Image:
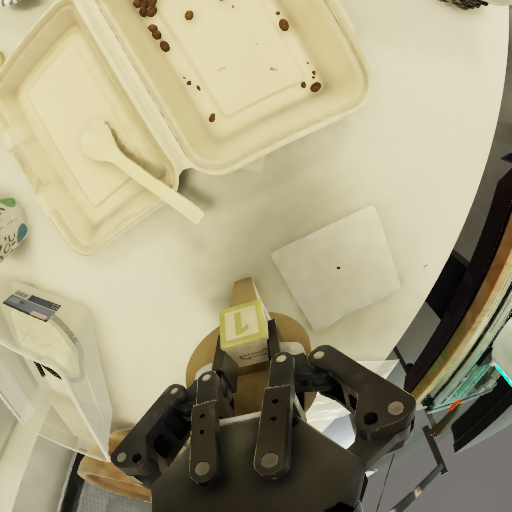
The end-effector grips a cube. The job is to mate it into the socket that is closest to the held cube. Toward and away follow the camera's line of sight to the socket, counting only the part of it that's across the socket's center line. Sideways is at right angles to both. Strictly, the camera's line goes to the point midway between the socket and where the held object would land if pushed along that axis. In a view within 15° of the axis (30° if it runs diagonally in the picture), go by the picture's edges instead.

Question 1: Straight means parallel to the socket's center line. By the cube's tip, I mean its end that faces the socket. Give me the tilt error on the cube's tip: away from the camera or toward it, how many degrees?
Away from the camera, 11°

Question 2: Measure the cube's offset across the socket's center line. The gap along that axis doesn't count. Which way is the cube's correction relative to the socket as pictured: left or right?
Left

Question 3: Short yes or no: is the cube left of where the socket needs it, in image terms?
No

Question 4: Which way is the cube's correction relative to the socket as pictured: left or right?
Left
